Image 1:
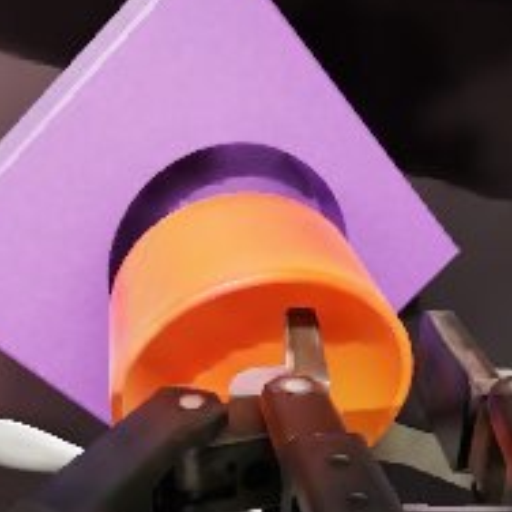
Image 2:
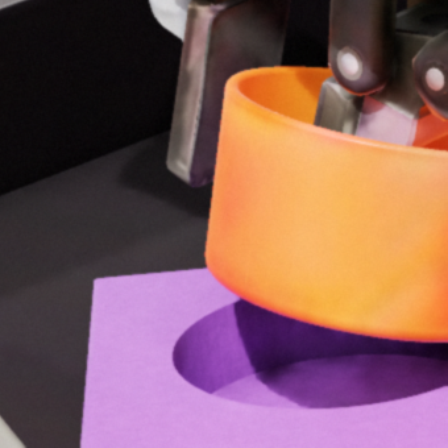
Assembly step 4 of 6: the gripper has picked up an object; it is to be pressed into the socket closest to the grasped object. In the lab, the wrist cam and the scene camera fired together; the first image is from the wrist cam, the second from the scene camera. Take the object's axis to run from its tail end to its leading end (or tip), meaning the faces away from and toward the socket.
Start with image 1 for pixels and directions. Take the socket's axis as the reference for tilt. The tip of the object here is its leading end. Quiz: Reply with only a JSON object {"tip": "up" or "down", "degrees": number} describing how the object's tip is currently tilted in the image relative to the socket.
{"tip": "up", "degrees": 14}
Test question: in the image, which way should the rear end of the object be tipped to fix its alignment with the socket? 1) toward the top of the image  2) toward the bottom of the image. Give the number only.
1
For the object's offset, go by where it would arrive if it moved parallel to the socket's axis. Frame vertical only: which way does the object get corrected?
Toward the top
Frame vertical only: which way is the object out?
Toward the bottom
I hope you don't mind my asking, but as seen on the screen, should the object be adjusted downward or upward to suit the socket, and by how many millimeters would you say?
Upward, 4.2 mm
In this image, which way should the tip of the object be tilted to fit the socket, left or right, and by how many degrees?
Left, 7 degrees
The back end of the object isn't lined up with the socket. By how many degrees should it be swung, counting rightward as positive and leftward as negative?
+7°
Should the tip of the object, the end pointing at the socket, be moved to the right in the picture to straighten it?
No
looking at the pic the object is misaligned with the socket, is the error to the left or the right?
to the left
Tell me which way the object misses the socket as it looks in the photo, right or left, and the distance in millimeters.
Left, 2.3 millimeters
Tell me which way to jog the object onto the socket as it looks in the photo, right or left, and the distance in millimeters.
Right, 2.3 millimeters
